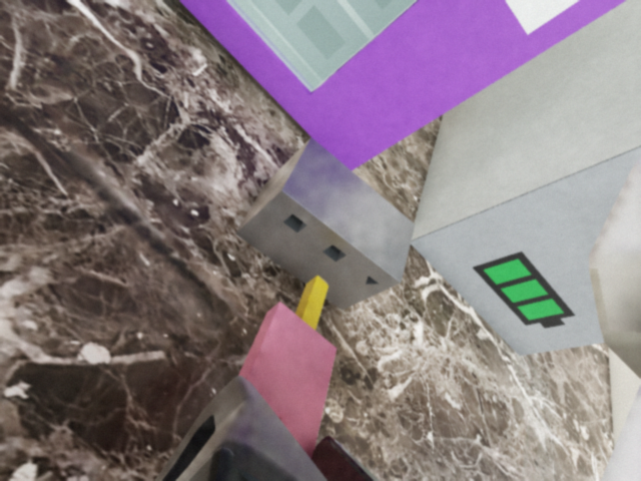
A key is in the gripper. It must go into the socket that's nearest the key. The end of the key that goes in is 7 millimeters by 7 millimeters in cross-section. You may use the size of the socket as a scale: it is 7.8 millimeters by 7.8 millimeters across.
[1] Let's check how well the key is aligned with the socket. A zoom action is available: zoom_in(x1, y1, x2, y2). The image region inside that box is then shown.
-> zoom_in(280, 230, 410, 360)
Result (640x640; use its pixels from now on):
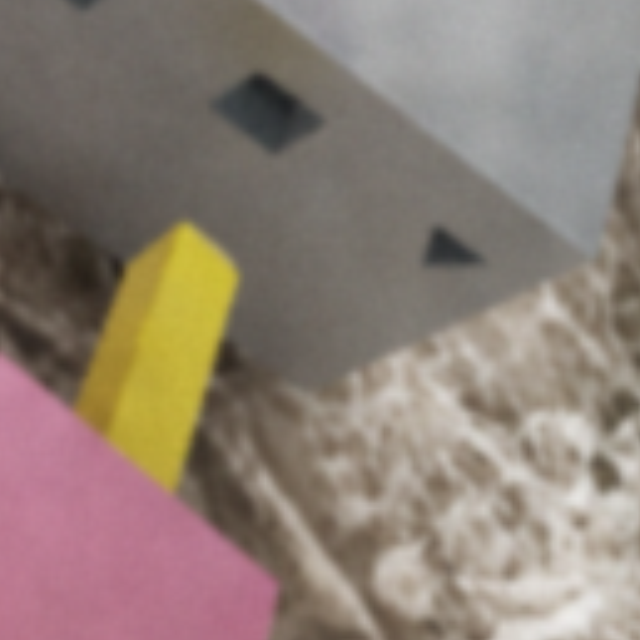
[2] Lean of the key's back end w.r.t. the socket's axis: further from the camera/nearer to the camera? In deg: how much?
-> Nearer, 19°
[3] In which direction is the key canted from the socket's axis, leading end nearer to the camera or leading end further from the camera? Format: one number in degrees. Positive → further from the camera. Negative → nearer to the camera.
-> 19
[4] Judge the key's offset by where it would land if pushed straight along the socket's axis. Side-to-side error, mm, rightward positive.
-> -1.9 mm
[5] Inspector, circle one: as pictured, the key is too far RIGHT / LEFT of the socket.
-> Left
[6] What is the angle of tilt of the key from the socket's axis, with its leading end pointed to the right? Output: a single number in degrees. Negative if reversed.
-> -2
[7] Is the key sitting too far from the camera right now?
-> Yes
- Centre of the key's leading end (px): (189, 251)
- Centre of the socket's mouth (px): (266, 113)
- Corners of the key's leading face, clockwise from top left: (142, 248), (186, 211), (236, 254), (191, 290)
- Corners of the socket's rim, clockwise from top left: (206, 104), (259, 70), (328, 122), (273, 155)
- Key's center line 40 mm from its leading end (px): (80, 579)
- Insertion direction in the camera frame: [0.30, -0.71, 0.63]
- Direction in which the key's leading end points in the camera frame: [0.19, -0.50, 0.85]
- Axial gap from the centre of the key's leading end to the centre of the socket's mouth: 12.9 mm
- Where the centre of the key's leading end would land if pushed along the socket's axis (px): (233, 140)
